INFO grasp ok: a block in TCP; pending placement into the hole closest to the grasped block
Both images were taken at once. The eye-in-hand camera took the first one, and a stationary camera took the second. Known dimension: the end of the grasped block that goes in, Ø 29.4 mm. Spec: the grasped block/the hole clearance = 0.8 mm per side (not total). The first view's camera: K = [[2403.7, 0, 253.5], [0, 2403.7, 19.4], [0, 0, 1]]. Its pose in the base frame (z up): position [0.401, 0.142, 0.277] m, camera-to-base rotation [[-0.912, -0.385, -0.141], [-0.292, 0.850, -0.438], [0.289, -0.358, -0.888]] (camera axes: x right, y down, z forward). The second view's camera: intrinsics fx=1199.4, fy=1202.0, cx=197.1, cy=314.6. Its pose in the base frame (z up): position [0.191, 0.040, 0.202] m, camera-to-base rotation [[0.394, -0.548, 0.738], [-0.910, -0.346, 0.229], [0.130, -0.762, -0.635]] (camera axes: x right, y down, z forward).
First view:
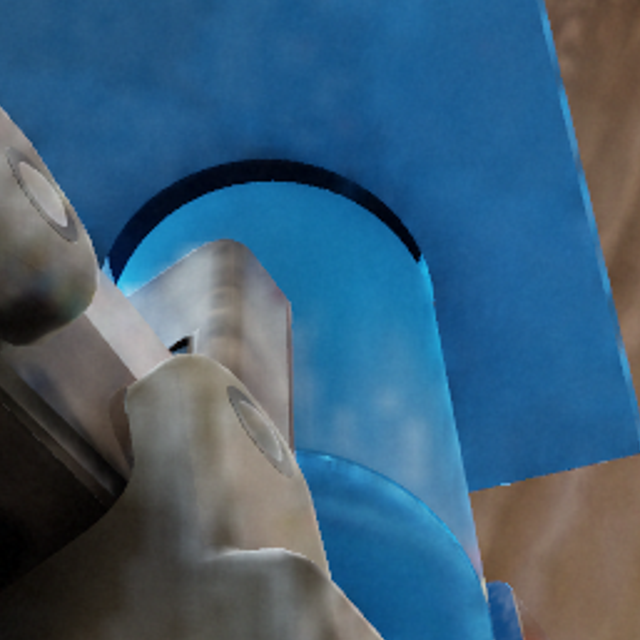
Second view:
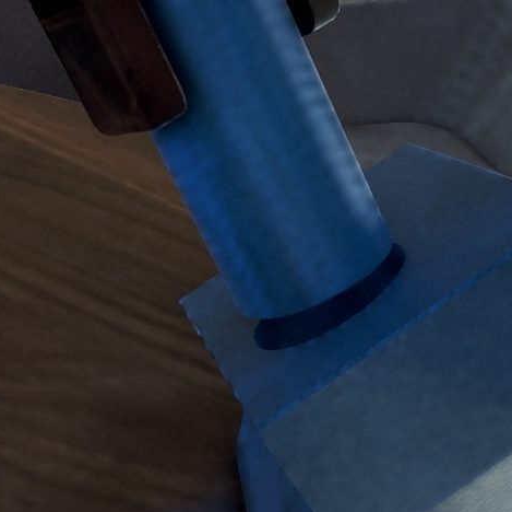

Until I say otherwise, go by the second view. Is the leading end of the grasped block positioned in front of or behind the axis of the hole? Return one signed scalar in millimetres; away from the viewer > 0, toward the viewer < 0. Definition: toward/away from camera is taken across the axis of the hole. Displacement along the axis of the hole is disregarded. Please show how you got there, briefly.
The second view: leading end at (315, 275), hole at (327, 294)
The first view: leading end at (272, 337), hole at (264, 314)
Let g be the gap along the axis, d the offset away from the second view's camera, and s the offset to the right in the second view
s ≈ 0.0 mm
In the second view it looks 4.1 mm out along the axis: 0.94 g + 0.34 d = 4.1
In the first view it looks 0.6 mm across the axis (right is positive): -0.99 d - 0.15 s = 0.6
Solving: g = 4.6 mm, d = -0.6 mm
Final answer: -0.6
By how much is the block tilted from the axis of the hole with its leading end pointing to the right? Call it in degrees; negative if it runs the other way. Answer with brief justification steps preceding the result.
Leading end at (315, 275)
30 mm back along its center line: (241, 121)
If it were straight, that would be at (222, 132)
The difference has a component of 22.0 px to the right
At about 6.01 px/mm, that's 22.0 / 6.01 = 3.7 mm
Its rear end leans asin(3.7 / 30) = 7° that way, so its leading end points to the left
Final answer: -7
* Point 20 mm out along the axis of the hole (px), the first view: (266, 424)
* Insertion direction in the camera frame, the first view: [0.00, -0.34, 0.94]
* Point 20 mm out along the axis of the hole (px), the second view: (268, 202)
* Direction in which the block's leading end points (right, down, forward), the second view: [0.44, 0.84, 0.31]
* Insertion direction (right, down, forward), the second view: [0.55, 0.79, 0.29]
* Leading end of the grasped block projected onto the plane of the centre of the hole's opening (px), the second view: (328, 295)
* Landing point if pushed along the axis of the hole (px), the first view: (271, 313)
